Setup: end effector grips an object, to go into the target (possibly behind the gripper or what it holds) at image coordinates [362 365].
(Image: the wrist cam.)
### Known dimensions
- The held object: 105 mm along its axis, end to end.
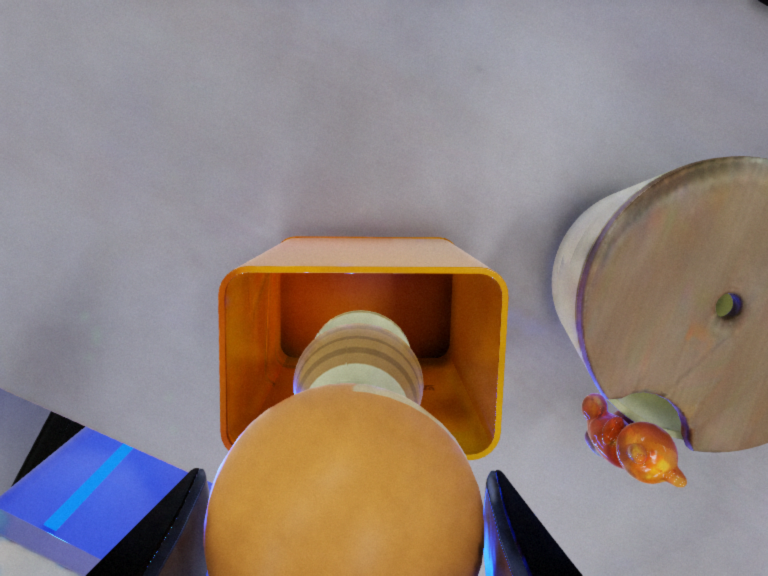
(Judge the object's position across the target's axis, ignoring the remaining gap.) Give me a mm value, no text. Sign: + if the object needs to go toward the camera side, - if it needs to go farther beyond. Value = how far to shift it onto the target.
-2
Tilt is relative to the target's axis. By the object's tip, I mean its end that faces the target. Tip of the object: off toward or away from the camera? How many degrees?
Toward, 3°
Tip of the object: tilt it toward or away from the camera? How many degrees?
Away, 3°
